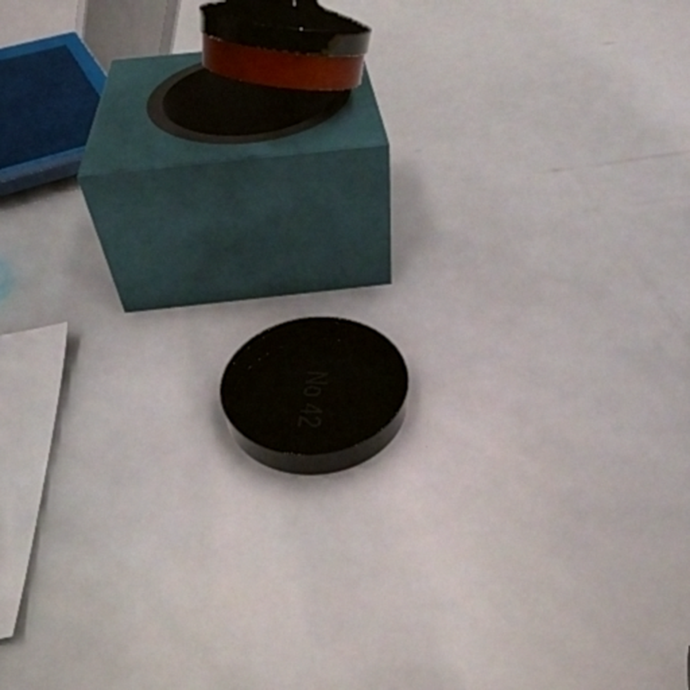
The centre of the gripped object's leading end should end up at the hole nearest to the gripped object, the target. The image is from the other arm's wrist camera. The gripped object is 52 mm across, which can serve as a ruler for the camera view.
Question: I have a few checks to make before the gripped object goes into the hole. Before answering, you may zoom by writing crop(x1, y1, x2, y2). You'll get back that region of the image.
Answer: crop(180, 0, 570, 390)
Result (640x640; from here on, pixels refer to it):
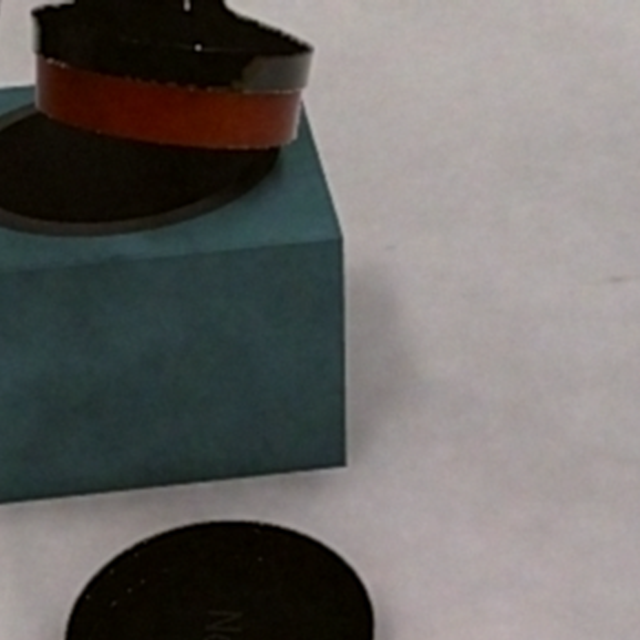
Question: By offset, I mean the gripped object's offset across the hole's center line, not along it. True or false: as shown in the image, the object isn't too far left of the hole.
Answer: True
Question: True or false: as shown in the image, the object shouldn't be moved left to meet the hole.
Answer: False
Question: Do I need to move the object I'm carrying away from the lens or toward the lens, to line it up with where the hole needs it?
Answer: I need to move it away from the lens.
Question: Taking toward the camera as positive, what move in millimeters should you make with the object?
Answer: -10.3 mm
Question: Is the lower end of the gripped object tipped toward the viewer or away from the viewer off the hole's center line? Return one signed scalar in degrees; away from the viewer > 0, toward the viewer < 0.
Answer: -13
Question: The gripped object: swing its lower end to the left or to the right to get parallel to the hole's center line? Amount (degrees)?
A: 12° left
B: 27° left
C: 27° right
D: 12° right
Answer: D
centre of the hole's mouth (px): (113, 153)
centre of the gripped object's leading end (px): (167, 118)
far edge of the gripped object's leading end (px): (156, 95)
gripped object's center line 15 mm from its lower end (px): (174, 33)
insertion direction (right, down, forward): [0.05, 0.72, 0.69]
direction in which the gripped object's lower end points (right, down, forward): [-0.13, 0.86, 0.49]
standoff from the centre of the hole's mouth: 10.3 mm
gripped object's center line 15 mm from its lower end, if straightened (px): (158, 37)
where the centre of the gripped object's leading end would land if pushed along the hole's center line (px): (173, 169)
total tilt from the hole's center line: 18°
